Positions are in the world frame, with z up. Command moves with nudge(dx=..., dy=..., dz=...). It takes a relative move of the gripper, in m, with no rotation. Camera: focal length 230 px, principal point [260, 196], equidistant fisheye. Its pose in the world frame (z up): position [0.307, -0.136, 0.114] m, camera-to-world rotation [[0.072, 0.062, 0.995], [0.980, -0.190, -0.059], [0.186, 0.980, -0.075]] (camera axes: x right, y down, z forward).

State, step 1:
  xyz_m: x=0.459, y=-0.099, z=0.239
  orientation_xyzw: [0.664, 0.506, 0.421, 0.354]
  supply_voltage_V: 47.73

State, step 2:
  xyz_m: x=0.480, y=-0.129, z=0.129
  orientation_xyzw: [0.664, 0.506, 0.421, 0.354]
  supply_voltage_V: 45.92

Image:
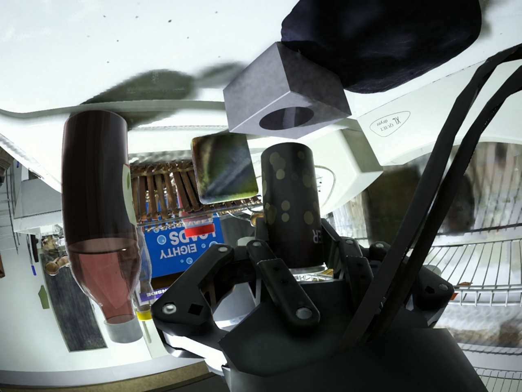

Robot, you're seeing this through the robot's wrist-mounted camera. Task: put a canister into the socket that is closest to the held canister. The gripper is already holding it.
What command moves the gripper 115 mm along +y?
nudge(dx=0.000, dy=0.115, dz=0.000)

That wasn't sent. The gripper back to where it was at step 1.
nudge(dx=-0.021, dy=0.030, dz=0.110)
